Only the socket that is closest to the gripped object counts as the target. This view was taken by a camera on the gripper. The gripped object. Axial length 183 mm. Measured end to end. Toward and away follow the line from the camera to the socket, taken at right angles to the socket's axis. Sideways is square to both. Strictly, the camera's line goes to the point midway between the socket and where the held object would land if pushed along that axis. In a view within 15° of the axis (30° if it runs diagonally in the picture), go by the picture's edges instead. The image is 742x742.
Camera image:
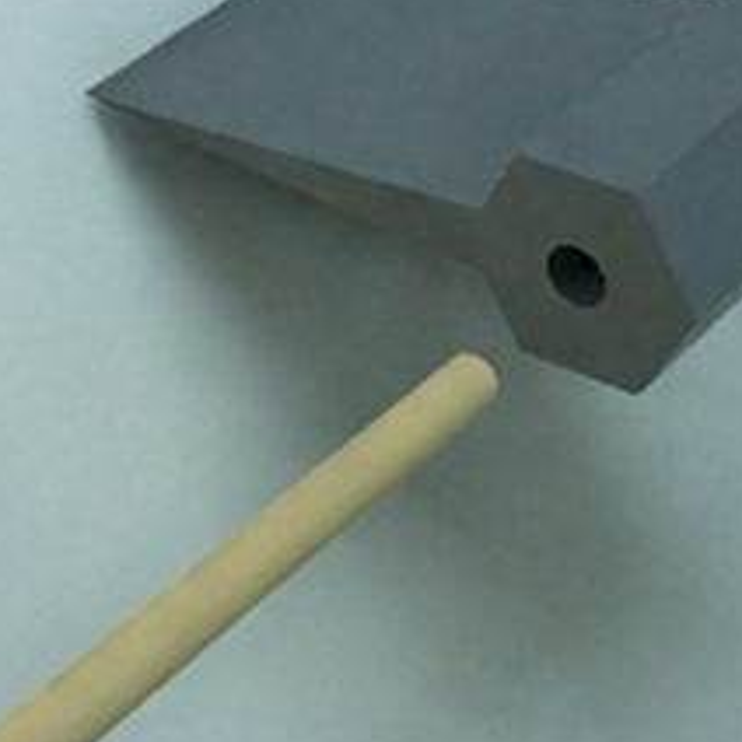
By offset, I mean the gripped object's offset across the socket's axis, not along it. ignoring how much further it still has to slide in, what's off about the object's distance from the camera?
it's too far
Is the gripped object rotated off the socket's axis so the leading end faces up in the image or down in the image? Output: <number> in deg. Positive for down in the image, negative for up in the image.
1
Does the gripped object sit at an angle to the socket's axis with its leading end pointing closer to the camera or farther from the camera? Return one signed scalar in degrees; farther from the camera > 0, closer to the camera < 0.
5
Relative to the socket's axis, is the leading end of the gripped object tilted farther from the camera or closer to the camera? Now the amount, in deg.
Farther, 5°
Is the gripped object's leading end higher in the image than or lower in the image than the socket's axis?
Lower
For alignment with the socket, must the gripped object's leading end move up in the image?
Yes
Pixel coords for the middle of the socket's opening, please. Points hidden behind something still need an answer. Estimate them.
(576, 276)
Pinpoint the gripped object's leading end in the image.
(473, 380)
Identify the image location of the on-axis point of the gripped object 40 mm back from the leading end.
(125, 668)
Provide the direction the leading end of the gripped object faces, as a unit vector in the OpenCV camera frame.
[0.57, -0.47, 0.67]
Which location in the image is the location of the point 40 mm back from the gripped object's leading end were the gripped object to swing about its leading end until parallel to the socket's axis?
(109, 696)
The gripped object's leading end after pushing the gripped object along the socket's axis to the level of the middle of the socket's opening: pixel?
(557, 307)
